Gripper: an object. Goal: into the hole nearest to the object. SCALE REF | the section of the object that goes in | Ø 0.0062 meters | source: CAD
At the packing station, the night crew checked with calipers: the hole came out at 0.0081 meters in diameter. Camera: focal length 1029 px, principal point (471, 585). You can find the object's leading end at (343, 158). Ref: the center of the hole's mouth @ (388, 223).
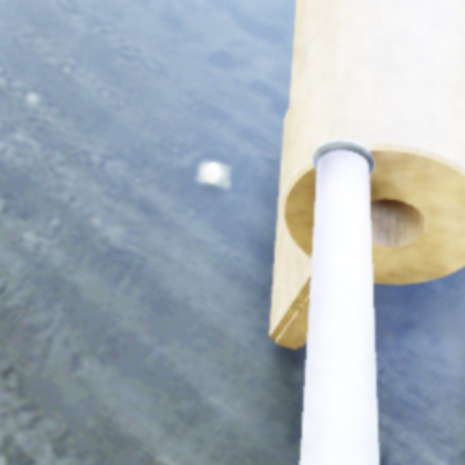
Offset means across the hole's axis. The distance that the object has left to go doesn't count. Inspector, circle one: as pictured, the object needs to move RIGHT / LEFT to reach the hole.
Right
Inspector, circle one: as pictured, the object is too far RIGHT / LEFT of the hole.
Left
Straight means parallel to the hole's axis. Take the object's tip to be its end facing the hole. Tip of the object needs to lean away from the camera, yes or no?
Yes
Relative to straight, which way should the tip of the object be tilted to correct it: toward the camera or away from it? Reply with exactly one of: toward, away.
away
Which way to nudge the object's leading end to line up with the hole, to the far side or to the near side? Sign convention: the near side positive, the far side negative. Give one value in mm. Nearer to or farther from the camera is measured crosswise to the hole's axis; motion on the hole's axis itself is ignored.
-11
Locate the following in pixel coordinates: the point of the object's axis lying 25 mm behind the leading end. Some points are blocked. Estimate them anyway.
(340, 393)
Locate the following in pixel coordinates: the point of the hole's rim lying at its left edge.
(351, 220)
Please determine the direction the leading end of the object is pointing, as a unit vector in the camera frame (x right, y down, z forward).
[-0.02, -0.97, 0.24]
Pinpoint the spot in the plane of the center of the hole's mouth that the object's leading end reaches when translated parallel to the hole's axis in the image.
(343, 147)
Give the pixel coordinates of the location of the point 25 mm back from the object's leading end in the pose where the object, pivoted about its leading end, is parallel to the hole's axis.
(333, 384)
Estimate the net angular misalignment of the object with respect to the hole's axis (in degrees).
4°
